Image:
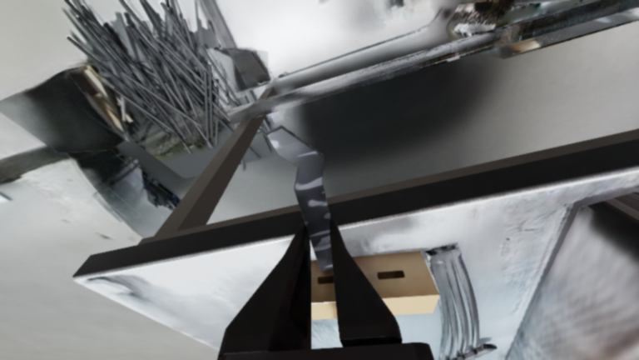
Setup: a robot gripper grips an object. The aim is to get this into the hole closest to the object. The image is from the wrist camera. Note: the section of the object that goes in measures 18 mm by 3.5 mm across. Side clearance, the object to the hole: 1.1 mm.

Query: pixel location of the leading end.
[330, 267]

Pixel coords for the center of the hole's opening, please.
[329, 279]

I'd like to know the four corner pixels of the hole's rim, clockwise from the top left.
[317, 277], [342, 275], [342, 282], [317, 284]

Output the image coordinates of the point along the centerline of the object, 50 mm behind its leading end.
[320, 229]

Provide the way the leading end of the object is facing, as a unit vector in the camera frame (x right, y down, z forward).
[0.18, 0.78, 0.60]

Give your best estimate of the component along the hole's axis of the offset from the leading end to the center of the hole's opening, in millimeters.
0.8 mm

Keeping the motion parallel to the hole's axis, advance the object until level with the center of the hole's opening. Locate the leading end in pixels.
[330, 267]

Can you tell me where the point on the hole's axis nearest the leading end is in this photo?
[329, 279]

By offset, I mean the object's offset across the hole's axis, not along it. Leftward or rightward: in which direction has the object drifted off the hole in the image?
Rightward

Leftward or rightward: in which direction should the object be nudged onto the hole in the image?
Leftward

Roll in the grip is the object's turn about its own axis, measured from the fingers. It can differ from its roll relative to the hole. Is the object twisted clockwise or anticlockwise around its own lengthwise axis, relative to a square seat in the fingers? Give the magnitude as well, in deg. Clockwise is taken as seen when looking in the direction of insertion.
Anticlockwise, 11 deg

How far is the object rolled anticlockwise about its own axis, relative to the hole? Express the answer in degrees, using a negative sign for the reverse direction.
11

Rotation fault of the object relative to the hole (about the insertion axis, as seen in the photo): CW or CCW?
CCW

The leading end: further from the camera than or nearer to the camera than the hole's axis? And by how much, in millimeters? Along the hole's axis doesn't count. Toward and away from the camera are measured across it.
Further, 9.5 mm
